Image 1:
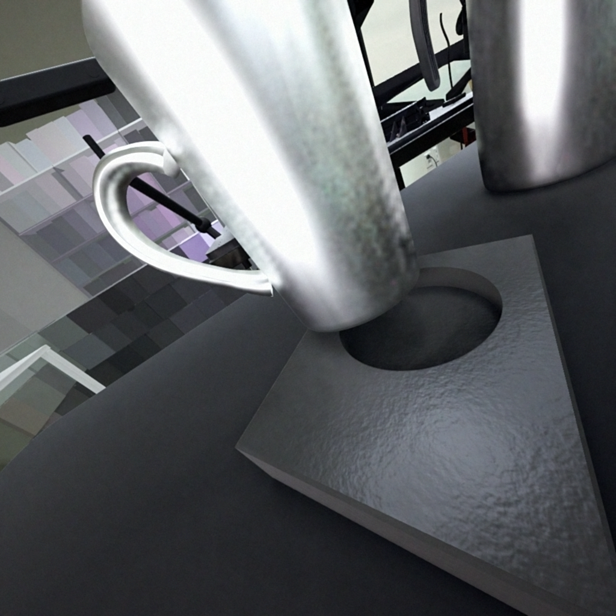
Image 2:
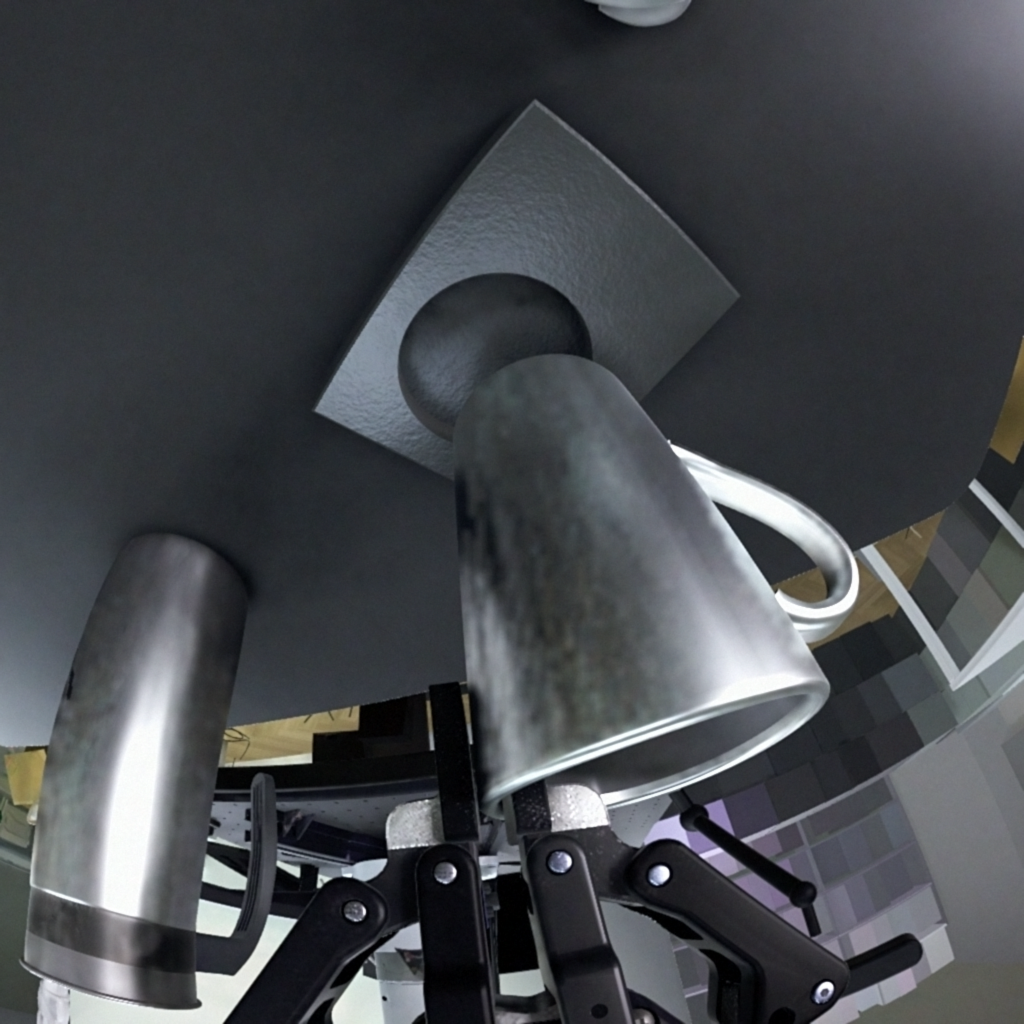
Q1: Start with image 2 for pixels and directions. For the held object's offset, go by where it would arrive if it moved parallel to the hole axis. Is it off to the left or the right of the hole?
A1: right
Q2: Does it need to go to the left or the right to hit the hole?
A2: left
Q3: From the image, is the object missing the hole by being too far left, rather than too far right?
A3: No
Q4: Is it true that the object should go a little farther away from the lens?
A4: No
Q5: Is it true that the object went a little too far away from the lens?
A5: Yes
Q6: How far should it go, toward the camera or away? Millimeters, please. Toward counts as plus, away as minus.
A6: +27 mm
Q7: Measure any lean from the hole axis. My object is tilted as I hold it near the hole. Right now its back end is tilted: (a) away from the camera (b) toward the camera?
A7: a
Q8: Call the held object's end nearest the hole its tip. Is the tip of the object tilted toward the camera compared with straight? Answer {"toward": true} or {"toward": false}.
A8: {"toward": true}
